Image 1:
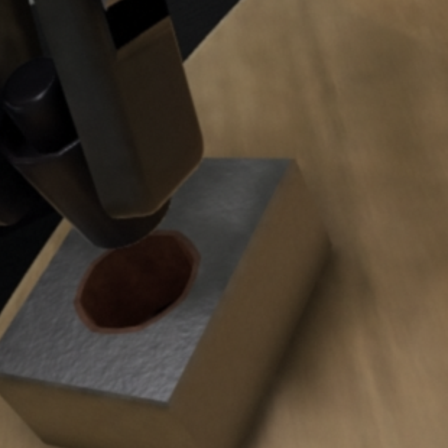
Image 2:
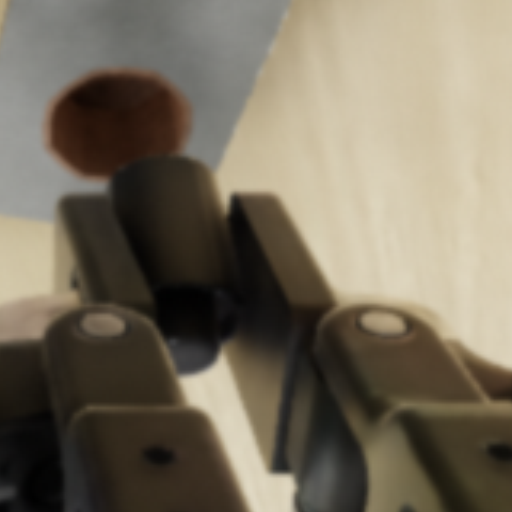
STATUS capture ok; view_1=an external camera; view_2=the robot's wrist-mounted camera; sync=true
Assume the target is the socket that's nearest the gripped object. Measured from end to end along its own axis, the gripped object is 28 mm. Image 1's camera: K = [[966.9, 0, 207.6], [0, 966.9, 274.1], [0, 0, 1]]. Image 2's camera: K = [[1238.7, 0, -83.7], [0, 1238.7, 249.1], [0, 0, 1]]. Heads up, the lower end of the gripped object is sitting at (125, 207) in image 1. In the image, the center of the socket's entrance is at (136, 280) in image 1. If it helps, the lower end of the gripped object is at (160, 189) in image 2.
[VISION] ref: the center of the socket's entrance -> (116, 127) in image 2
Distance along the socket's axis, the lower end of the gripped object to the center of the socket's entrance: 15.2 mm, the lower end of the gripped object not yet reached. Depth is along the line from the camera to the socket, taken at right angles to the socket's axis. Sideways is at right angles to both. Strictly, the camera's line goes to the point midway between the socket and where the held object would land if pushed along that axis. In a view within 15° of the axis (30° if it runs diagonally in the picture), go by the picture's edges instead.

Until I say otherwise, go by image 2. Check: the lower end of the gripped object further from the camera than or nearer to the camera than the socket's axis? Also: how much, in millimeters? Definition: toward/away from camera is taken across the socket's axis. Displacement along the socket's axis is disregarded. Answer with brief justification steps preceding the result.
Image 2: leading end at (160, 189), socket at (116, 127)
Image 1: leading end at (125, 207), socket at (136, 280)
Let g be the gap along the axis, d the offset away from image 2's camera, and s the offset to the right in image 2
s ≈ 5.3 mm
In image 2 it looks 9.3 mm out along the axis: 0.63 g + 0.77 d - 0.02 s = 9.3
In image 1 it looks 10.2 mm out along the axis: 0.77 g - 0.55 d - 0.33 s = 10.2
Solving: g = 15.3 mm, d = -0.3 mm
Answer: nearer, 0.3 mm
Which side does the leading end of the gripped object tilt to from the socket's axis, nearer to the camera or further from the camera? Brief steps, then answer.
Leading end at (160, 189)
20 mm back along its center line: (175, 306)
If it were straight, that would be at (173, 292)
The difference has a component of 15.6 px further from the camera
At about 5.18 px/mm, that's 15.6 / 5.18 = 3.0 mm
Its tail end leans asin(3.0 / 20) = 9° that way, so its leading end points nearer to the camera
Answer: nearer
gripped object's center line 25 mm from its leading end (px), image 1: (43, 97)
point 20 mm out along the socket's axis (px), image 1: (80, 194)
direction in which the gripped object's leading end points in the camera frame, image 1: [0.37, 0.53, 0.76]
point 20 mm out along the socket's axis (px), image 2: (125, 218)
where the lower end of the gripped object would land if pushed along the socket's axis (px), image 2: (152, 121)
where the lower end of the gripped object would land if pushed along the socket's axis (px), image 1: (165, 271)
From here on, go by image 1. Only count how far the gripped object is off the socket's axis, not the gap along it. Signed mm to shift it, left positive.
4.8 mm
